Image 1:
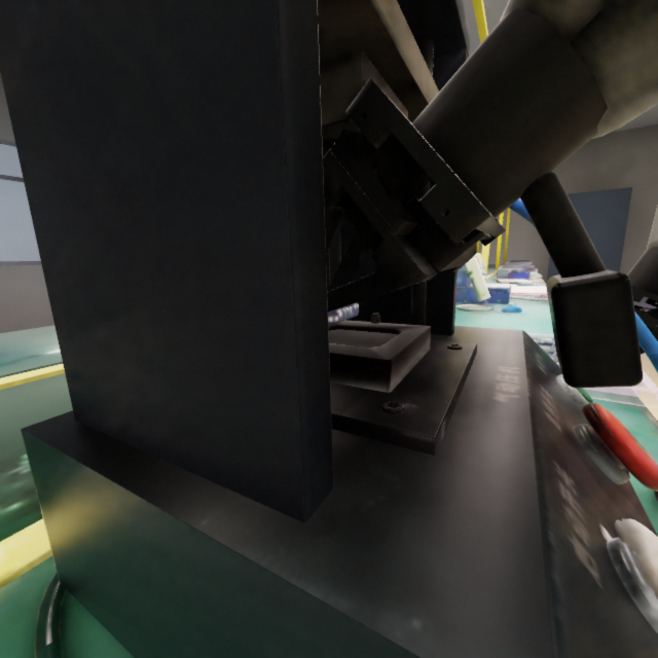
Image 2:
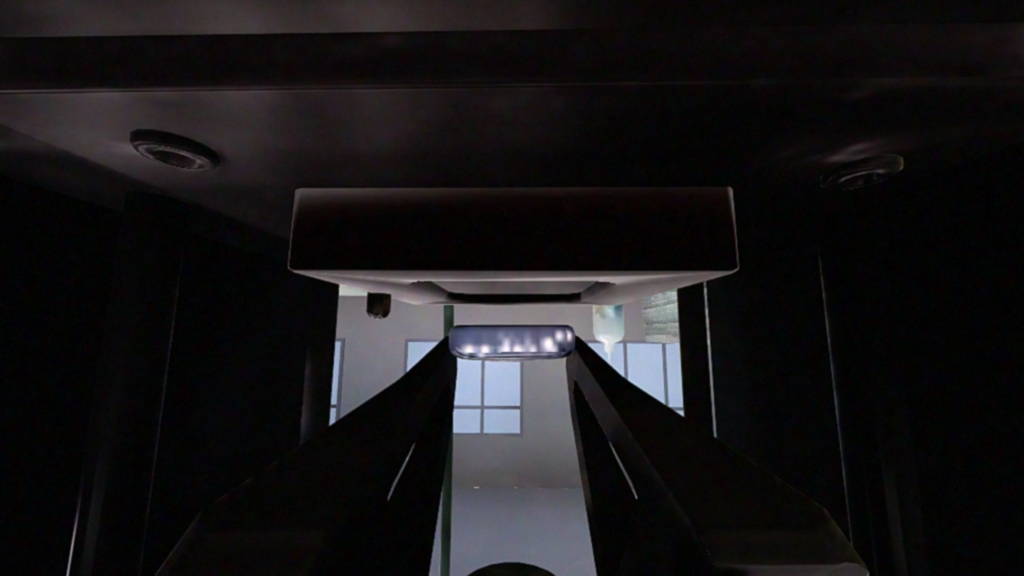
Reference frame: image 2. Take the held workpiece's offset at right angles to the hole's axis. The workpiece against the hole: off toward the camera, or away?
away
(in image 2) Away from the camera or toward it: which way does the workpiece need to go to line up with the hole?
toward
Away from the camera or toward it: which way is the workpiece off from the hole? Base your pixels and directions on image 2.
away
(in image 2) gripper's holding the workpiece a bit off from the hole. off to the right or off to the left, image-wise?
to the left
